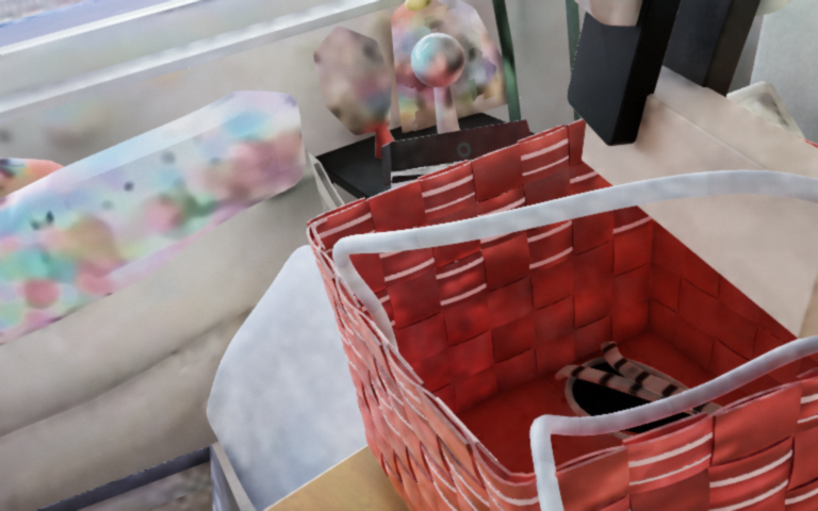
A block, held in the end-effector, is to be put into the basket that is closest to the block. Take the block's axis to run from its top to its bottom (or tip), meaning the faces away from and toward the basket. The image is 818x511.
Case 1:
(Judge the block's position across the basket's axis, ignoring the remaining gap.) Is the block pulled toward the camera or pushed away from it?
pulled
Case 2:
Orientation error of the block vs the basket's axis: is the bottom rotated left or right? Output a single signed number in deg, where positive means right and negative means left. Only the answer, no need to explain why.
-10
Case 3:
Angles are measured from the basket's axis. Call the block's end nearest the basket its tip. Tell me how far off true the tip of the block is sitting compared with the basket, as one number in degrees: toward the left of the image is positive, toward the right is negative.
10°
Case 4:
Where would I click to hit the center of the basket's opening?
[615, 252]
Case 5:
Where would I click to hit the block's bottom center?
[701, 229]
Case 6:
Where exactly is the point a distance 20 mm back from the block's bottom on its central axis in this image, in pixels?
[720, 140]
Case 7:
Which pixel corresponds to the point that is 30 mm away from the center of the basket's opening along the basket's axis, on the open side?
[608, 139]
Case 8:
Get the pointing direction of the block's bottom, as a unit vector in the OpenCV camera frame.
[-0.01, 0.85, 0.52]
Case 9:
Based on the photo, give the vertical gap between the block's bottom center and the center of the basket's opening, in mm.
18.7 mm
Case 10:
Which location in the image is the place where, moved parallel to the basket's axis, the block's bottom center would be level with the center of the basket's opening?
[701, 304]
